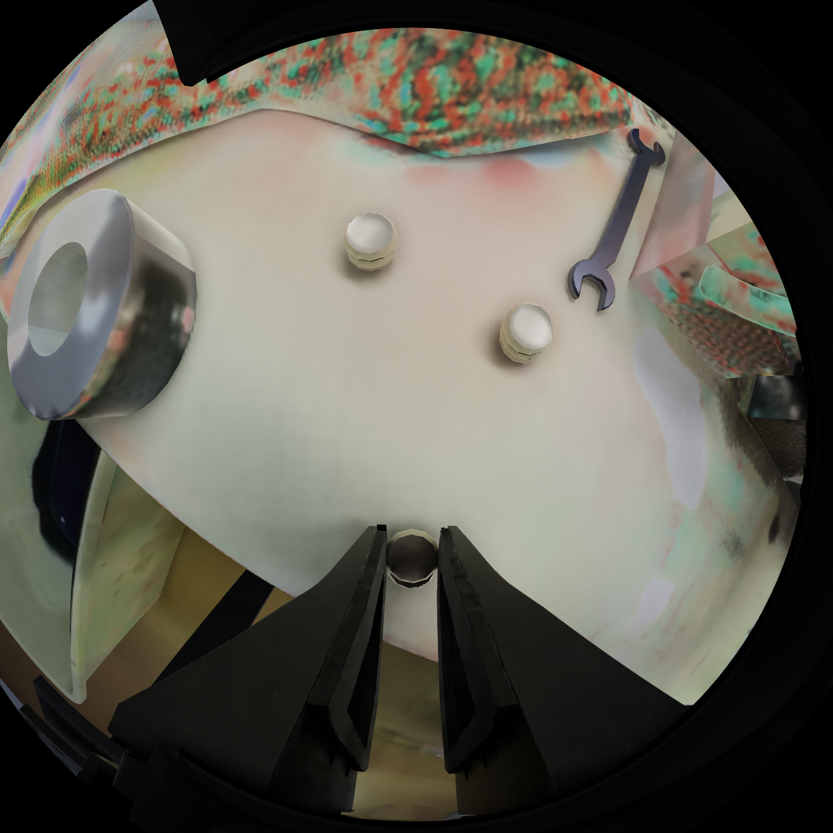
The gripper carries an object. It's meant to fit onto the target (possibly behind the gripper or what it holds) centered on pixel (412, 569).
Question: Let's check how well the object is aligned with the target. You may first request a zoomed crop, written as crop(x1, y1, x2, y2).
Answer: crop(320, 490, 470, 640)
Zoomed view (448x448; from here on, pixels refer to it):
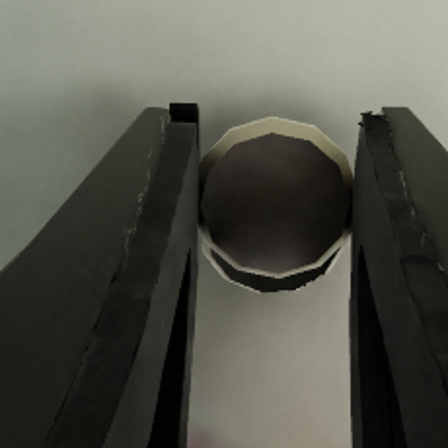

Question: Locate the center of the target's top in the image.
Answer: [275, 237]

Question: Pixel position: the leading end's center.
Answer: [275, 193]

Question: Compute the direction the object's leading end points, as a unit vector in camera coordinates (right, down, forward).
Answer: [-0.02, 0.16, 0.99]

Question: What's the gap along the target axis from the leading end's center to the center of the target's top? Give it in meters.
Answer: 0.004 m

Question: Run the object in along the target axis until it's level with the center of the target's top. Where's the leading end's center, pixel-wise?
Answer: [272, 175]

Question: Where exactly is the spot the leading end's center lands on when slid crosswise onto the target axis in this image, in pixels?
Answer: [278, 256]

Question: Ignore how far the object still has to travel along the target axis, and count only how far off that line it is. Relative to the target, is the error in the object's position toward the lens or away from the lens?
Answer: Toward the lens

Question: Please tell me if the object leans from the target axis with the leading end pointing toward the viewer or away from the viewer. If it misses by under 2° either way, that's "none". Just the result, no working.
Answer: Away

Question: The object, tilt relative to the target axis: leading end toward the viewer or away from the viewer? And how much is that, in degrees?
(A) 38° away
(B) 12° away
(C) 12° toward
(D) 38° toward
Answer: B
